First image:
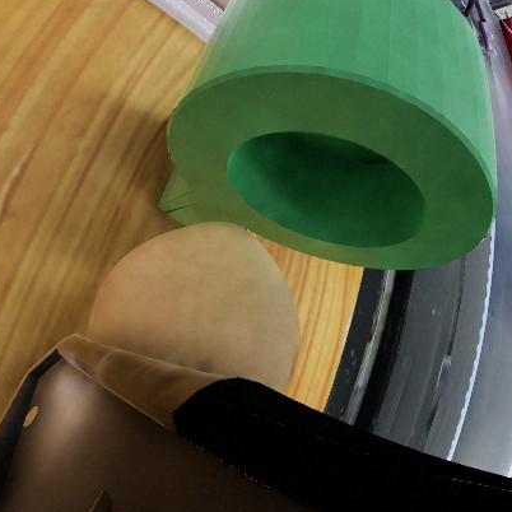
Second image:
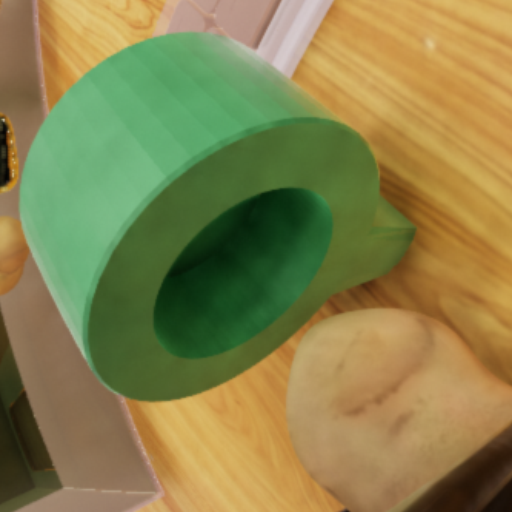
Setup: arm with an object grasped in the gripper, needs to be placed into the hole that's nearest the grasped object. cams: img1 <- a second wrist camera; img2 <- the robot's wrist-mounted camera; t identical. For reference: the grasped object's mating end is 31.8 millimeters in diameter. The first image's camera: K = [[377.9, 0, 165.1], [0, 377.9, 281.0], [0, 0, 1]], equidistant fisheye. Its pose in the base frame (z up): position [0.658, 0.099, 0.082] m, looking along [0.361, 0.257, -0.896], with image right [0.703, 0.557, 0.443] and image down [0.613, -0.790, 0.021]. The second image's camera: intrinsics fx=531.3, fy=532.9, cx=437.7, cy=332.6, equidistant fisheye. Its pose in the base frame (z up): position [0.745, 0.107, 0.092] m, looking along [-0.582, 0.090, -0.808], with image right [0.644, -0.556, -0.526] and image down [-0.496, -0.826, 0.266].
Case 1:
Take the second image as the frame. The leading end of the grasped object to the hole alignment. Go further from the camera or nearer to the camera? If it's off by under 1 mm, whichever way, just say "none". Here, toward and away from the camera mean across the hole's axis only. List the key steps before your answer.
The second image: leading end at (311, 331), hole at (248, 279)
The first image: leading end at (235, 226), hole at (324, 200)
Let g be the gap along the axis, d the offset away from the second image's camera, and s the offset to the right in the second image
s ≈ 2.0 mm
In the second image it looks 13.3 mm out along the axis: 0.85 g + 0.53 d - 0.01 s = 13.3
In the first image it looks -12.7 mm across the axis (right is positive): -1.0 d + 0.01 s = -12.7
Solving: g = 7.7 mm, d = 12.7 mm
Answer: Nearer

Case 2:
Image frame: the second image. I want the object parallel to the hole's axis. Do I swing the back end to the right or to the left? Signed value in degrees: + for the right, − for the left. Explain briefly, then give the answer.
Leading end at (311, 331)
20 mm back along its center line: (395, 417)
If it were straight, that would be at (393, 419)
The difference has a component of 2.5 px to the right
At about 6.43 px/mm, that's 2.5 / 6.43 = 0.4 mm
Its back end leans asin(0.4 / 20) = 1° that way, so its leading end points to the left
Answer: -1

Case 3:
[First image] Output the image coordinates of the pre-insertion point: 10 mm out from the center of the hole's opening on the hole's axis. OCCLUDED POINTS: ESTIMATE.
(309, 257)

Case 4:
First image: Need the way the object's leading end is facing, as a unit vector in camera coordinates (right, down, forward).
[0.37, -0.92, 0.14]

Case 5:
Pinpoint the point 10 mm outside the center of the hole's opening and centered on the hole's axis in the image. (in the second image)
(288, 324)

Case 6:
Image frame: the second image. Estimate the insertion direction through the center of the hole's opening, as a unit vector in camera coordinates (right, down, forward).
[-0.70, -0.68, 0.23]

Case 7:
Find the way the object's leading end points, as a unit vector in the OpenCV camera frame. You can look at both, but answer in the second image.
[-0.71, -0.67, 0.22]

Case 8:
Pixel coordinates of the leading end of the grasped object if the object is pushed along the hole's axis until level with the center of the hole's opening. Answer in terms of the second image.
(283, 300)

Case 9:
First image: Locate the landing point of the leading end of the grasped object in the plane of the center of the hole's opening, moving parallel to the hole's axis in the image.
(249, 186)

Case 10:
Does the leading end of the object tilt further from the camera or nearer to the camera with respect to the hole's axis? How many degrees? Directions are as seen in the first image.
1 degree nearer
